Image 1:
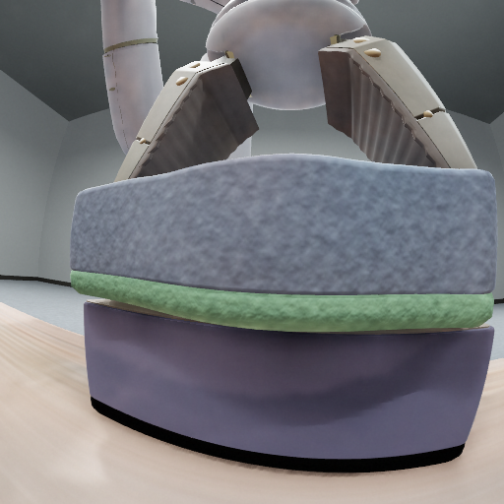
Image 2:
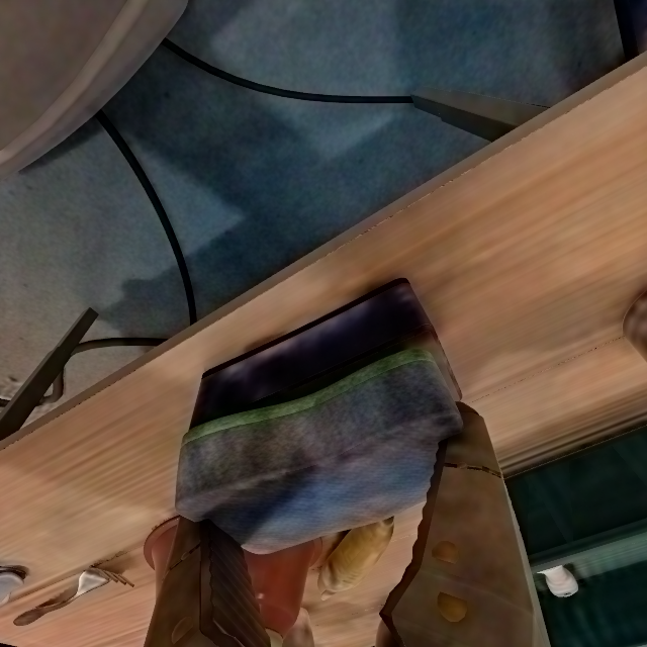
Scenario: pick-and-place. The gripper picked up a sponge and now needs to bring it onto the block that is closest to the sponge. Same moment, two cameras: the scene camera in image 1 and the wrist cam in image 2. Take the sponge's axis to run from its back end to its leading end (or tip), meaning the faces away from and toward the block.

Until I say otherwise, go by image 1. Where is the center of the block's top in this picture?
[279, 313]
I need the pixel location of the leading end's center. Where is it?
[276, 295]
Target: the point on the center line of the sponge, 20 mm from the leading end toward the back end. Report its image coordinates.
[278, 233]
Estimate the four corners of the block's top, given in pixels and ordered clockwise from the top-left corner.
[78, 299], [165, 294], [424, 307], [503, 326]
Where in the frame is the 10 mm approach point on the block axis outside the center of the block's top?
[281, 283]
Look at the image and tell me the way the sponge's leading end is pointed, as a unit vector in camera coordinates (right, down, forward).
[-0.03, 1.00, 0.01]
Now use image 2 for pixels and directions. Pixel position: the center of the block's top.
[326, 417]
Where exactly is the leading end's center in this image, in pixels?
[328, 431]
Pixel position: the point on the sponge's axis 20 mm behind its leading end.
[335, 470]
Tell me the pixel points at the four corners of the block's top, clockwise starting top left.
[183, 432], [431, 322], [466, 402], [250, 486]
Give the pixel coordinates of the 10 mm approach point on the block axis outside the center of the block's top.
[328, 434]
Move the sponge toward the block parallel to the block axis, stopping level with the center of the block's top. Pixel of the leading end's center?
[327, 421]
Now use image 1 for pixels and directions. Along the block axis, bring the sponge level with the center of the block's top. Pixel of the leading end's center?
[275, 314]
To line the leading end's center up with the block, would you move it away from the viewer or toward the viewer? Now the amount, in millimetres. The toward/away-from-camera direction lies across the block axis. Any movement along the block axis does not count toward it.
away, 2.3 mm
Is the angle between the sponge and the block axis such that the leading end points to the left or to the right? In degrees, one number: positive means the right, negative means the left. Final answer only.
0
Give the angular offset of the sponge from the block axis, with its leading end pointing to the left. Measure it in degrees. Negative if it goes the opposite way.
0
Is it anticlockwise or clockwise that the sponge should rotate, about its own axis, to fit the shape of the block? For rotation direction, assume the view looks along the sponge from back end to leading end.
anticlockwise
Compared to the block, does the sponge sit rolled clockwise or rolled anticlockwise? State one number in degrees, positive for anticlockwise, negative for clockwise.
-6
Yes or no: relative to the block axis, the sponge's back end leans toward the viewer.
yes
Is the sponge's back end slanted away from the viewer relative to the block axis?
no
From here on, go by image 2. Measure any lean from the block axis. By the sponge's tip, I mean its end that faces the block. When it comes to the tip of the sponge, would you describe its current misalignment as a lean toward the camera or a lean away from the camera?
Toward
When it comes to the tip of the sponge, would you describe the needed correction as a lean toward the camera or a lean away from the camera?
Away
